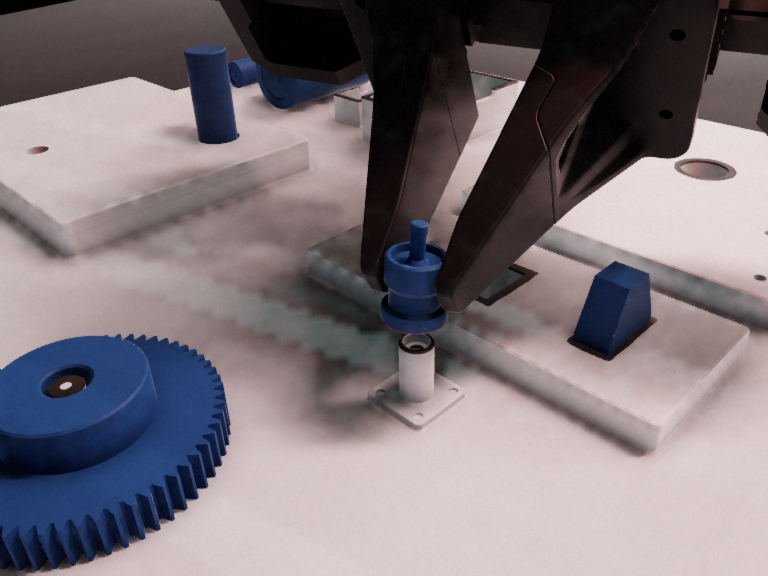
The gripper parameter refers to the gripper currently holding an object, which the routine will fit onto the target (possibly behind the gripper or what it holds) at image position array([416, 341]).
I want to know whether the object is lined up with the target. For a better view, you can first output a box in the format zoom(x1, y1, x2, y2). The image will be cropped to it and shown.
zoom(270, 180, 570, 480)
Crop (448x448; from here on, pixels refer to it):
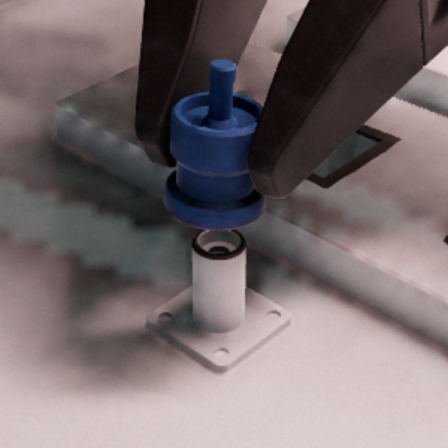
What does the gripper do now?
Tilt the object's rear end 3° left and 3° toward the camera, pivoting on its leading end. Move the object 1 mm right and 7 mm away from the camera. Then push it straight on.
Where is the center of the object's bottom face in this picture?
(214, 204)
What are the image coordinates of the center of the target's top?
(218, 240)
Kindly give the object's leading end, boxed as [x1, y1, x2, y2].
[163, 179, 265, 232]
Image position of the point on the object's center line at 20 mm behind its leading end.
(222, 77)
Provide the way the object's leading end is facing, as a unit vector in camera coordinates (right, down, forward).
[-0.03, 0.87, 0.49]
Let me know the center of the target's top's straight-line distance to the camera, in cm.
16.2 cm
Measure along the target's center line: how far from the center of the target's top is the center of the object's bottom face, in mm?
11 mm
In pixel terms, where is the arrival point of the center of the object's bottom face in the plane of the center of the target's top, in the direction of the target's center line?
(214, 268)
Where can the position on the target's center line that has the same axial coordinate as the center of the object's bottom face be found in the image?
(218, 178)
